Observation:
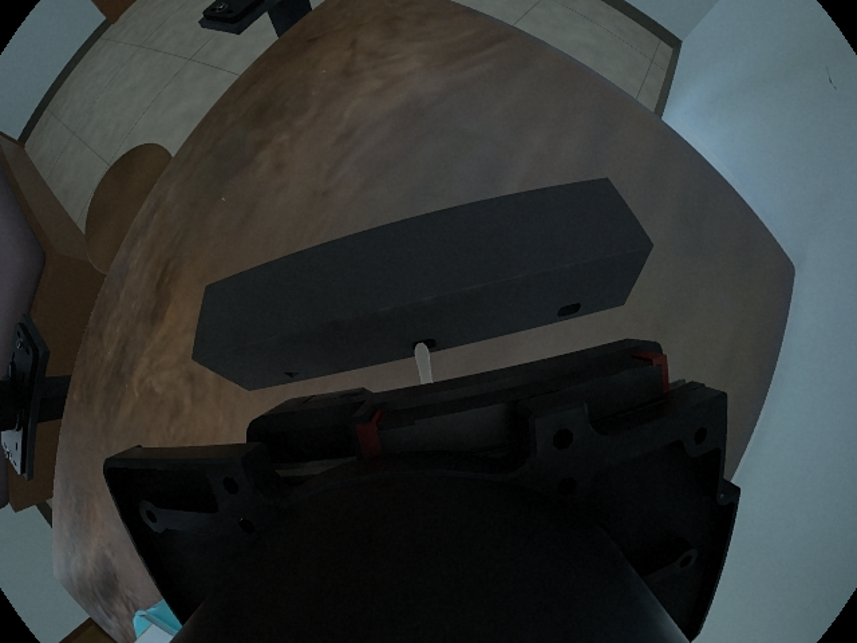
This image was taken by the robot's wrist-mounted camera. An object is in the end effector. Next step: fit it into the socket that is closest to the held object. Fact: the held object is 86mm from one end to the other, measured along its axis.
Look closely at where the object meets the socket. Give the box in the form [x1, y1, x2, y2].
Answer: [330, 300, 470, 440]
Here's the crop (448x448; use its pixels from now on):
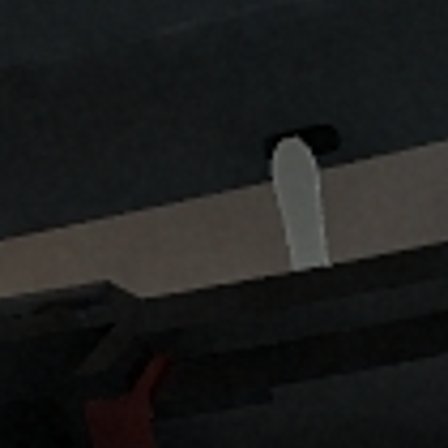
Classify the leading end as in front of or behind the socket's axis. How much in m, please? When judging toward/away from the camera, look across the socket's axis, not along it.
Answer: in front, 0.0016 m
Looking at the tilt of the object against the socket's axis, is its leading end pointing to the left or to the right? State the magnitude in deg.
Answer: left, 1°
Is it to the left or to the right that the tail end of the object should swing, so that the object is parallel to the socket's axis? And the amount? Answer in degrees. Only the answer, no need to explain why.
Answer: left, 1°
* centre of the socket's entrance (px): (301, 144)
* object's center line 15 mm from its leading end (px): (306, 238)
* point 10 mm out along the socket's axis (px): (312, 209)
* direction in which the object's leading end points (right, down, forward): [-0.16, -0.81, 0.56]
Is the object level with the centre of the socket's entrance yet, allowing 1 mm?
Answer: yes
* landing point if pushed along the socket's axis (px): (289, 141)
